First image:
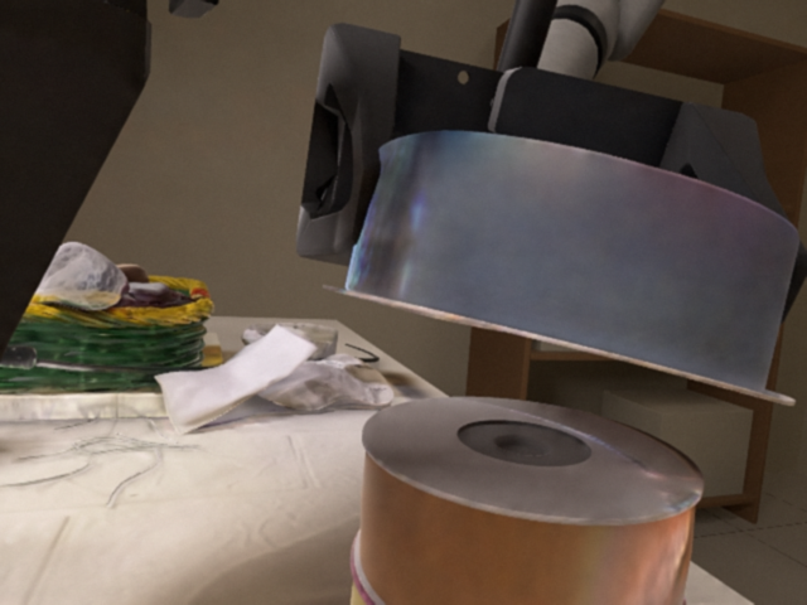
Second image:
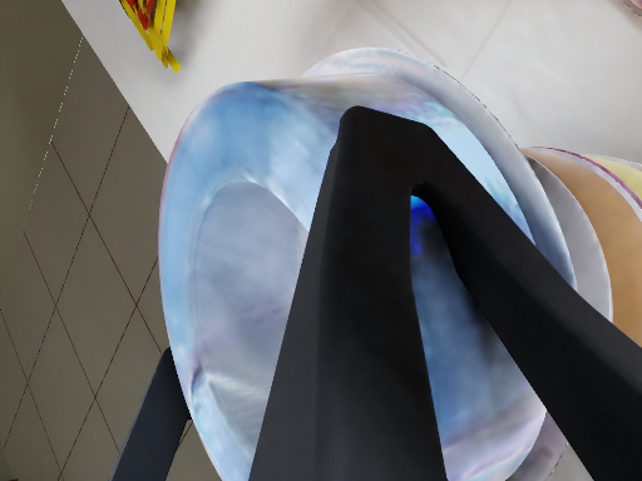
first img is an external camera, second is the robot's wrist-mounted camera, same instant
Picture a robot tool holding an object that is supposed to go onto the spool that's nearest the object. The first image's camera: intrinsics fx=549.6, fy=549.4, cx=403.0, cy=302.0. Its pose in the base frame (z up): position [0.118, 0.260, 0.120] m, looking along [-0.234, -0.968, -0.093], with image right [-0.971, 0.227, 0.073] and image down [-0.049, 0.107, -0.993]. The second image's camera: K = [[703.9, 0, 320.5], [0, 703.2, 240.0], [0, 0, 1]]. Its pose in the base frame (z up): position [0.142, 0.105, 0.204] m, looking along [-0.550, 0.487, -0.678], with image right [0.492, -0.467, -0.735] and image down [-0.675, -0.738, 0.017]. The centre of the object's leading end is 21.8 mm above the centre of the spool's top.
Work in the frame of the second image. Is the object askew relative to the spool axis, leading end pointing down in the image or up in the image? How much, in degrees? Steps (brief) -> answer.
Leading end at [380, 289]
20 mm back along its center line: [297, 313]
If it were straight, that would be at [302, 296]
The difference has a component of 16.2 px down in the image
At about 5.76 px/mm, that's 16.2 / 5.76 = 2.8 mm
Its back end leans asin(2.8 / 20) = 8° that way, so its leading end points up in the image
So: Up, 8°
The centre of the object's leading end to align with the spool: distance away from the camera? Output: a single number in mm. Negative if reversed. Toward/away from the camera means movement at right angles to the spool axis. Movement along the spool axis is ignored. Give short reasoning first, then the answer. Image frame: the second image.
The second image: leading end at [380, 289], spool at [452, 300]
The first image: leading end at [529, 342], spool at [522, 440]
Let g be the gap along the axis, d the offset away from the second image's camera, and s the offset downward in the second image
s ≈ -3.8 mm
In the second image it looks 13.1 mm out along the axis: 0.6 g + 0.8 d + 0.02 s = 13.1
In the first image it looks 19.5 mm out along the axis: 0.95 g - 0.04 d + 0.31 s = 19.5
Solving: g = 21.8 mm, d = 0.1 mm
So: -0.1
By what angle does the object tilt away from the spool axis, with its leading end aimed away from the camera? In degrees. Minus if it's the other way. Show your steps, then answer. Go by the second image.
If it were straight, the object would be seen about 43° from end-on
It's seen about 49° from end-on
Its back end leans 49 - 43 = 6° away from the camera, so its leading end points toward the camera
So: -6
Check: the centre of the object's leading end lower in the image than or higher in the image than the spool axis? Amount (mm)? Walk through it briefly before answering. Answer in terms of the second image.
Leading end at [380, 289], spool at [452, 300]
Gap along the axis ≈ 21.8 mm
Pushed straight on, it lands at [449, 282]
Its miss has a component of 17.9 px up in the image
Scale that way ≈ 4.71 px/mm
Offset = 17.9 / 4.71 = 3.8 mm
So: Higher, 3.8 mm
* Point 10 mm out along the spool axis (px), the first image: [526, 394]
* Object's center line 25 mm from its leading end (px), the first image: [556, 223]
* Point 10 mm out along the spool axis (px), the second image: [422, 304]
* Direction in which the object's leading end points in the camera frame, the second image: [0.78, -0.17, 0.60]
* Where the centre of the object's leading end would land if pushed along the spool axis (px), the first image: [519, 445]
